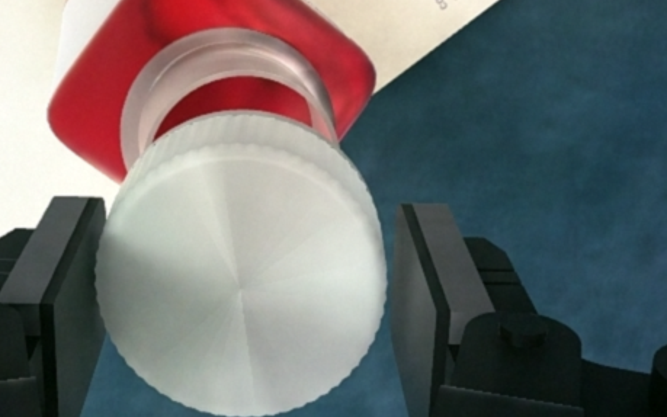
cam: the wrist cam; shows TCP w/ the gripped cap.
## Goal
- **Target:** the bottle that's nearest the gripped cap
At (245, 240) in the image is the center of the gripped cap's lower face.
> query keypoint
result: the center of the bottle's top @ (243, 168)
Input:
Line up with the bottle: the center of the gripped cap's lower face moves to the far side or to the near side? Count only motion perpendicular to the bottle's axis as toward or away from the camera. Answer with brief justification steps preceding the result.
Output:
Leading end at (245, 240), bottle at (243, 168)
Gap along the axis ≈ 22.8 mm
Pushed straight on, it lands at (227, 190)
Its miss has a component of 14.8 px to the far side
Scale that way ≈ 5.48 px/mm
Offset = 14.8 / 5.48 = 2.7 mm
So: Near side

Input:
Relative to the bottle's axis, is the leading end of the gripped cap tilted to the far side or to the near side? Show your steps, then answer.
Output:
Leading end at (245, 240)
10 mm back along its center line: (243, 265)
If it were straight, that would be at (255, 267)
The difference has a component of 5.5 px to the near side
At about 6.37 px/mm, that's 5.5 / 6.37 = 0.9 mm
Its rear end leans asin(0.9 / 10) = 5° that way, so its leading end points to the far side
So: Far side

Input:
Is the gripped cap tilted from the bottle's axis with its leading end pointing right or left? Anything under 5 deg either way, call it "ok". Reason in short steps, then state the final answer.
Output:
Leading end at (245, 240)
10 mm back along its center line: (243, 265)
If it were straight, that would be at (255, 267)
The difference has a component of 10.1 px left
At about 7.02 px/mm, that's 10.1 / 7.02 = 1.4 mm
Its rear end leans asin(1.4 / 10) = 8° that way, so its leading end points right
So: Right
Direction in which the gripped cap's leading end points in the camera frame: [0.01, -0.28, 0.96]
